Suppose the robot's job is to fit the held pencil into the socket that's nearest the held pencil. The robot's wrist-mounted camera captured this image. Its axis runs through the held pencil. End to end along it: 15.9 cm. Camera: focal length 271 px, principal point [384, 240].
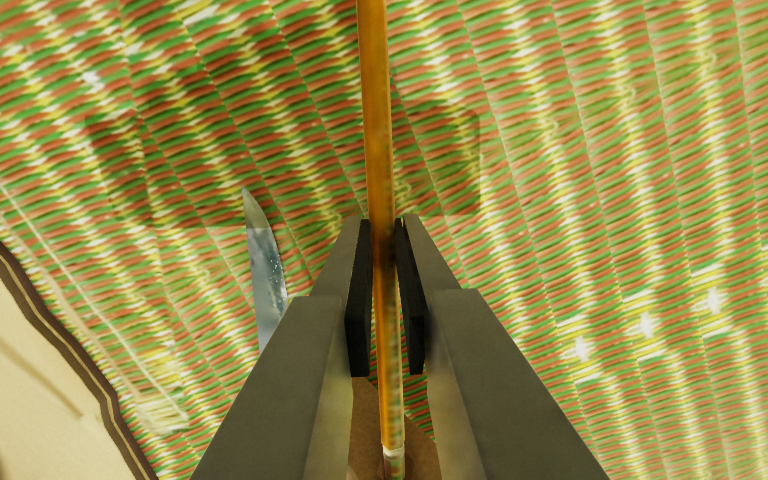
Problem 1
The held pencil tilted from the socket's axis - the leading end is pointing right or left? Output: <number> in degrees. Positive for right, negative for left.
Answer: 0

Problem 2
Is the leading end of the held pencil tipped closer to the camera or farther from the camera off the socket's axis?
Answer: Closer

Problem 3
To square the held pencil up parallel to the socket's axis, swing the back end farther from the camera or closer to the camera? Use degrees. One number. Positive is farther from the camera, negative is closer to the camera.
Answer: -3
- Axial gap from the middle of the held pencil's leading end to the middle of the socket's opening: 1.8 mm
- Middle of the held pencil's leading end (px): [395, 476]
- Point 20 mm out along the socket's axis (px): [393, 420]
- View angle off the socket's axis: 38°
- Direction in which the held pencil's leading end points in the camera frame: [0.05, 0.99, 0.16]
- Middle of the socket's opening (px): [395, 467]

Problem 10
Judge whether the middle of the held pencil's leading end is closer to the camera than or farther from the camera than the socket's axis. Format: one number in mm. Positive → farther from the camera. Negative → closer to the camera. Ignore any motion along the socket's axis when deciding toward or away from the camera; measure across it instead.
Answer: -4.3

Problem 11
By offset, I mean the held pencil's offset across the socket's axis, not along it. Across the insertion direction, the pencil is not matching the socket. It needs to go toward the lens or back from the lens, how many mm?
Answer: Back from the lens, 4.3 mm.
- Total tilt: 3°
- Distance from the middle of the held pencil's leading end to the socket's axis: 4.3 mm
